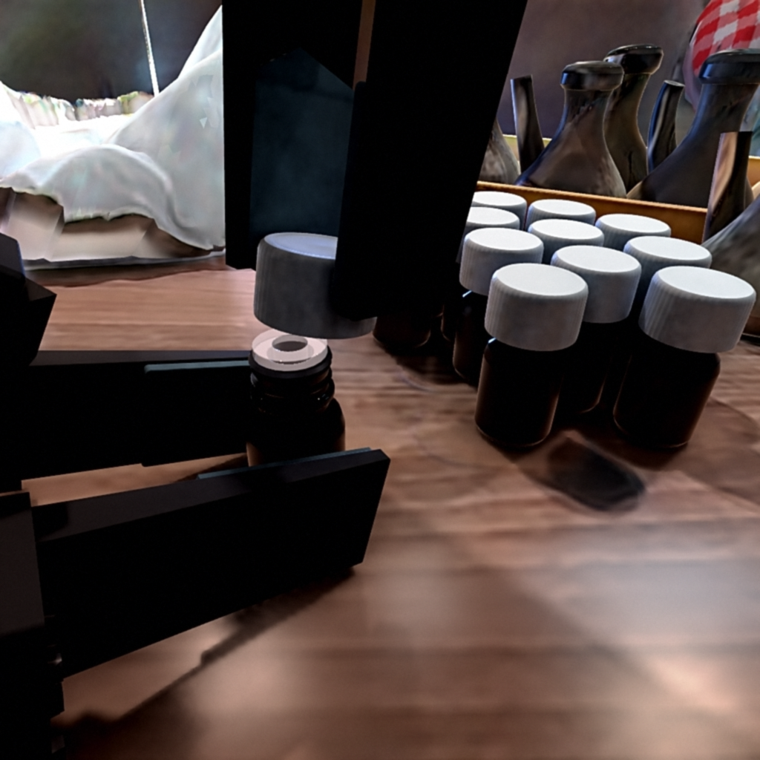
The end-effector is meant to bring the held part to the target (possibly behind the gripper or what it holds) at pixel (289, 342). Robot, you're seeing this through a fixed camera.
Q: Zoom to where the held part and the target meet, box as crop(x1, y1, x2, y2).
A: crop(210, 150, 430, 370)
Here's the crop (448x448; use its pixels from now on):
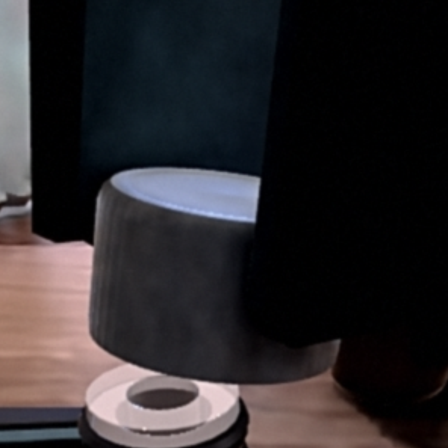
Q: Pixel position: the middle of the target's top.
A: (162, 392)
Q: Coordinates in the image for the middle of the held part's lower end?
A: (214, 339)
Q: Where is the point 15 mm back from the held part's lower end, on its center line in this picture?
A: (229, 203)
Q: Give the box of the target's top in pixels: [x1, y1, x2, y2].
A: [84, 357, 239, 430]
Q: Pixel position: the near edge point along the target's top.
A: (163, 430)
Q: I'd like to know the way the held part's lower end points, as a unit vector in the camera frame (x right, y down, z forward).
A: [-0.15, 0.90, 0.41]
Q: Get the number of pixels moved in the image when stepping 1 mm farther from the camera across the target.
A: 4.2
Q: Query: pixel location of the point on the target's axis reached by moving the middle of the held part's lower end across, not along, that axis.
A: (159, 345)
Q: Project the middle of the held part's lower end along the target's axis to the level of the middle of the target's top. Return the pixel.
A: (216, 385)
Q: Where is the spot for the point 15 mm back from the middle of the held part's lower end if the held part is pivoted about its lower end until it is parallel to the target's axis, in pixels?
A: (209, 207)
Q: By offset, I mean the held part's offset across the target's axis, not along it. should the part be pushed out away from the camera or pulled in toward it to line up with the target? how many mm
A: pulled in toward the camera, 1.1 mm
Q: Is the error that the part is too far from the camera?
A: Yes
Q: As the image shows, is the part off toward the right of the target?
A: Yes
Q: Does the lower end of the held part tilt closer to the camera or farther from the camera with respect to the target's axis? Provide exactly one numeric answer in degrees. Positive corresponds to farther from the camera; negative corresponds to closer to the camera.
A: -6.7
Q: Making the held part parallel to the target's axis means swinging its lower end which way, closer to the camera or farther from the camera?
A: farther
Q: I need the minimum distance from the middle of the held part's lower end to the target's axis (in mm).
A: 6.1 mm
